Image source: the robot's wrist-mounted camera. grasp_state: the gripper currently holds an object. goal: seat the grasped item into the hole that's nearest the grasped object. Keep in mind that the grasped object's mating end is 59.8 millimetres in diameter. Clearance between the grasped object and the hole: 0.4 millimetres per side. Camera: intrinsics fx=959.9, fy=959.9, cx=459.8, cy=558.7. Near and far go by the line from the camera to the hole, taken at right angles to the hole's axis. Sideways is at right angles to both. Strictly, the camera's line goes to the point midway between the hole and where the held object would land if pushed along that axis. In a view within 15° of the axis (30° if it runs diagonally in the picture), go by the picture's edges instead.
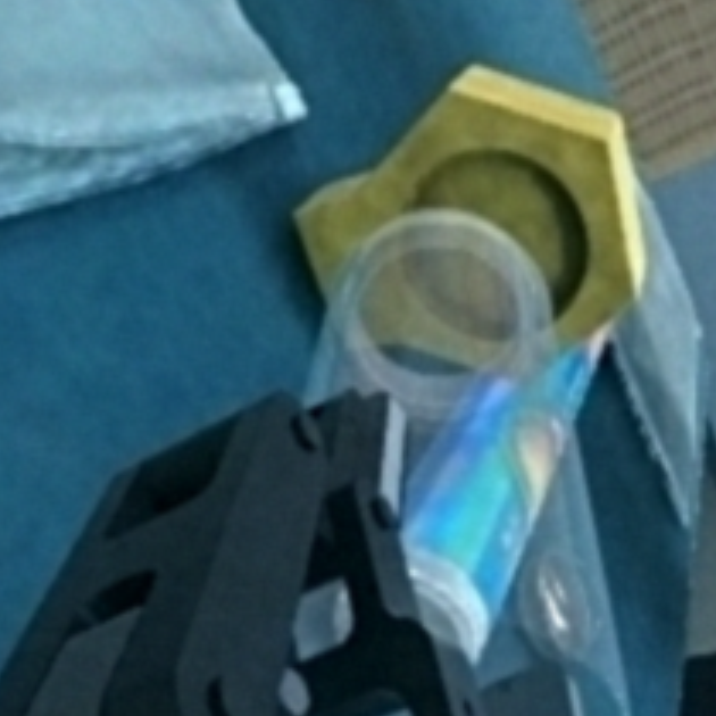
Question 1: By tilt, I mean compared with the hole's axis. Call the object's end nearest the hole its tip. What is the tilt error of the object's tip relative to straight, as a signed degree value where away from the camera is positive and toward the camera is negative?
+8°
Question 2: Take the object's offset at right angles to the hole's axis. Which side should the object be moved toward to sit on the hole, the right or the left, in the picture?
right
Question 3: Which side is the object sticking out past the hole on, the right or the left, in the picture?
left
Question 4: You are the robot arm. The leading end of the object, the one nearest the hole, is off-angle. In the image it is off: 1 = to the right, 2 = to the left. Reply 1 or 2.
2
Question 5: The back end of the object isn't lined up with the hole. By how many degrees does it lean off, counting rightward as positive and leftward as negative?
+12°
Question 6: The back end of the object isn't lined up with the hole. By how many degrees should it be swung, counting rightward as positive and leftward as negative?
-12°
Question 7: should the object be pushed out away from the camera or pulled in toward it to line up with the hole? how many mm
pulled in toward the camera, 19.9 mm
